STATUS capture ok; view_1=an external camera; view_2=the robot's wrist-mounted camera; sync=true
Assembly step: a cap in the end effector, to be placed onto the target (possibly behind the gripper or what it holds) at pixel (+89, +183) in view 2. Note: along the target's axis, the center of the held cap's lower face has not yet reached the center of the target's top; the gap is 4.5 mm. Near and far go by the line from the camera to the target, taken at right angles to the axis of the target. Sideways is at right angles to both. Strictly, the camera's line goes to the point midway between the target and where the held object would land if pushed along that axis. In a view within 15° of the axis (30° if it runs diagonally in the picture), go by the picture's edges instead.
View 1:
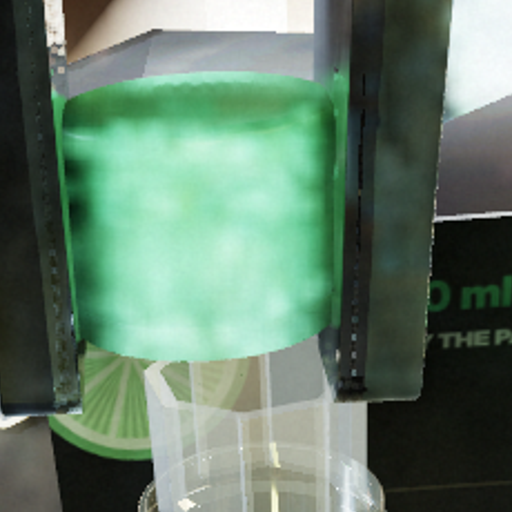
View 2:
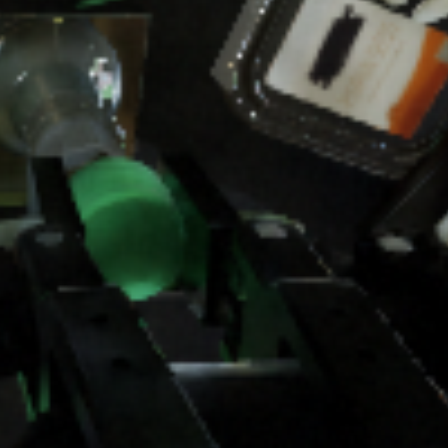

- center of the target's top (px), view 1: [253, 369]
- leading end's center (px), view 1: [203, 309]
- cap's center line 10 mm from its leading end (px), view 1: [199, 201]
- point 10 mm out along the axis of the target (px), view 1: [247, 263]
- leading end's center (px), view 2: [111, 207]
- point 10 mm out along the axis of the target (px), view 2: [99, 203]
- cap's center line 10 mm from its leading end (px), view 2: [120, 230]
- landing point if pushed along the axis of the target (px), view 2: [106, 198]
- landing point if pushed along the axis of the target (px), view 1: [207, 355]

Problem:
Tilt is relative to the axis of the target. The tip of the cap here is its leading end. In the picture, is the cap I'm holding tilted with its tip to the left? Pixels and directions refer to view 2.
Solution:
No

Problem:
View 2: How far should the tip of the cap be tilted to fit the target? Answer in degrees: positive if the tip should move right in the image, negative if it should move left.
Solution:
-2°

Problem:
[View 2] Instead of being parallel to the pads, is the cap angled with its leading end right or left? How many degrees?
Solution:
1° left

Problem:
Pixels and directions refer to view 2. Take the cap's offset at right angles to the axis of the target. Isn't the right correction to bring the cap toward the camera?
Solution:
Yes

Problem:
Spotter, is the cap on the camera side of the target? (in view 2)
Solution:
No

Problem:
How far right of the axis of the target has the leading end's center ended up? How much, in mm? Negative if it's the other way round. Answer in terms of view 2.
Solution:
2

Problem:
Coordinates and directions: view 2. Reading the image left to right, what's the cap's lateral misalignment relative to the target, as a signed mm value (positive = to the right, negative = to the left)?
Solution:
+2 mm

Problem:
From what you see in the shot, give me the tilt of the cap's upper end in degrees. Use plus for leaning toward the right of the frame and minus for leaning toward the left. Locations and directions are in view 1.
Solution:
2°
